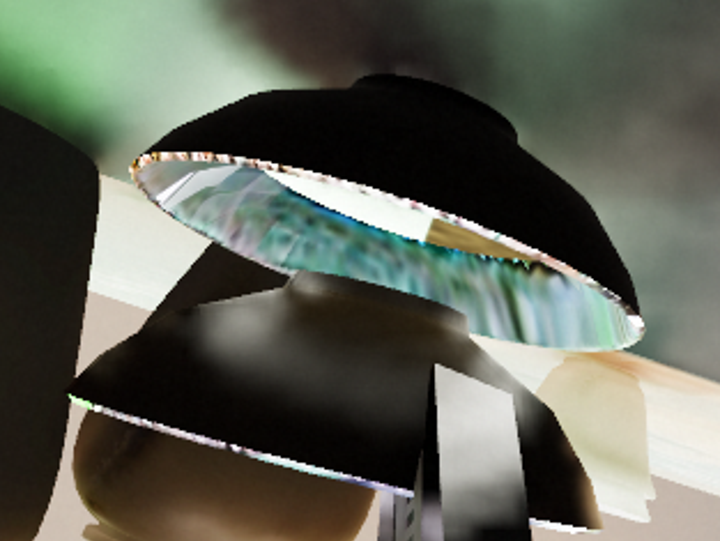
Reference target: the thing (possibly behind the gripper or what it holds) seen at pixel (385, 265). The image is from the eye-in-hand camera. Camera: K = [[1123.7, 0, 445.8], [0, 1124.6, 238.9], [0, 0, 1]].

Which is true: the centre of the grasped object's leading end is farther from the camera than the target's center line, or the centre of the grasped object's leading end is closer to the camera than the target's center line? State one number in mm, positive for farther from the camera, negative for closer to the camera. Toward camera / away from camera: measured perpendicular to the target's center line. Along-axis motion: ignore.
0.5
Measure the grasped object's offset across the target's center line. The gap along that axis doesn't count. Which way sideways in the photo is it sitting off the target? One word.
right
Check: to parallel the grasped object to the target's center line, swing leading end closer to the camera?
No
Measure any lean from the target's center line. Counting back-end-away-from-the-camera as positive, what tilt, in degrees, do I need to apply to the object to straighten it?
-3 degrees
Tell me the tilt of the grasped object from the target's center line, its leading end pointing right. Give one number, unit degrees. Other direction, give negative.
-3
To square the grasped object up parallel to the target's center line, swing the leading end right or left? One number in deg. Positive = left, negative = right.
-3
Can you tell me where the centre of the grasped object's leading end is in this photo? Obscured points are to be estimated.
(380, 295)
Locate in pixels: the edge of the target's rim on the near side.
(404, 206)
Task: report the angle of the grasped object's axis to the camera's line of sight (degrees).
84
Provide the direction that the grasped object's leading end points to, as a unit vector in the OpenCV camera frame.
[0.25, -0.95, 0.17]
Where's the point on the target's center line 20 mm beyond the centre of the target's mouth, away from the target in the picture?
(346, 384)
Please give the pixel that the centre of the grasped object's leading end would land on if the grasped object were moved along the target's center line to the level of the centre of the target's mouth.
(390, 267)
